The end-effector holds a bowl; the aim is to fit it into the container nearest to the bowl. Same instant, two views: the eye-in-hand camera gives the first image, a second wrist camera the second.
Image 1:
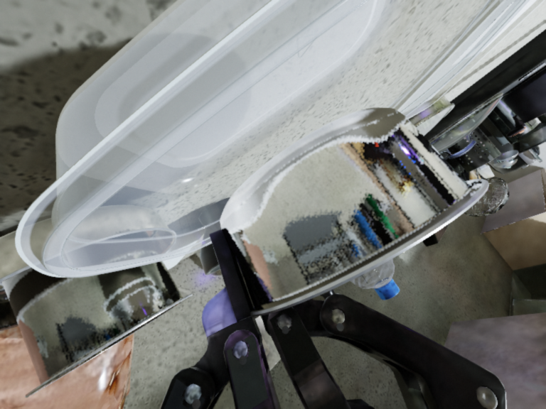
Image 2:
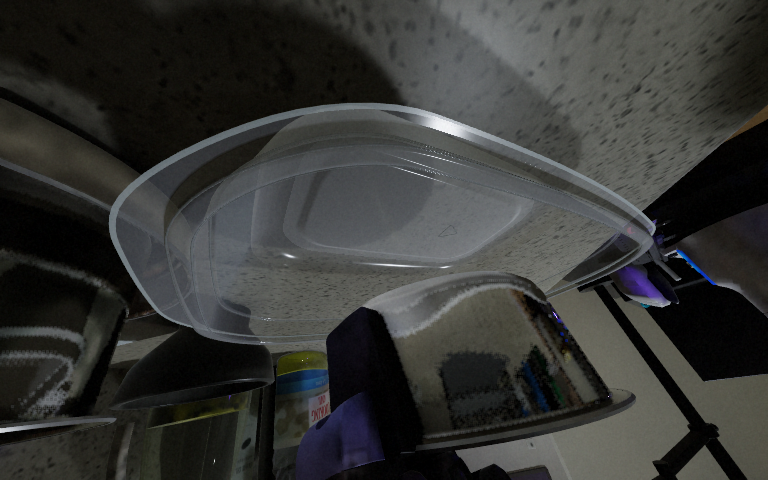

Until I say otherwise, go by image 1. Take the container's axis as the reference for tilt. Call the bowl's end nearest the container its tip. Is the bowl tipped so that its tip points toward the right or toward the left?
Its tip points toward the right.

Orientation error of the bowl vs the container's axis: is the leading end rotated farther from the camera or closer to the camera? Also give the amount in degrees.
1° farther

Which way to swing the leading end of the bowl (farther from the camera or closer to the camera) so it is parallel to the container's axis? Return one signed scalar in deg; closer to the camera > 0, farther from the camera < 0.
+1

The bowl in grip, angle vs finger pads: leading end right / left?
Left
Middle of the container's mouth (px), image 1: [316, 147]
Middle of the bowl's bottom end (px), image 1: [303, 172]
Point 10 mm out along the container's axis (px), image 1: [328, 163]
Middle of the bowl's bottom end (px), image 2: [431, 311]
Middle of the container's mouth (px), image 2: [445, 299]
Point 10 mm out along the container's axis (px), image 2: [451, 317]
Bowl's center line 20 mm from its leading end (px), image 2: [443, 355]
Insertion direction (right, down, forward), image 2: [-0.19, -0.83, 0.53]
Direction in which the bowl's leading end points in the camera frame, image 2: [-0.17, -0.81, 0.56]
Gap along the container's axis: 6.4 mm
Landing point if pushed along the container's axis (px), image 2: [427, 299]
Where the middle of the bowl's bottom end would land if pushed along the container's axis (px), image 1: [296, 162]
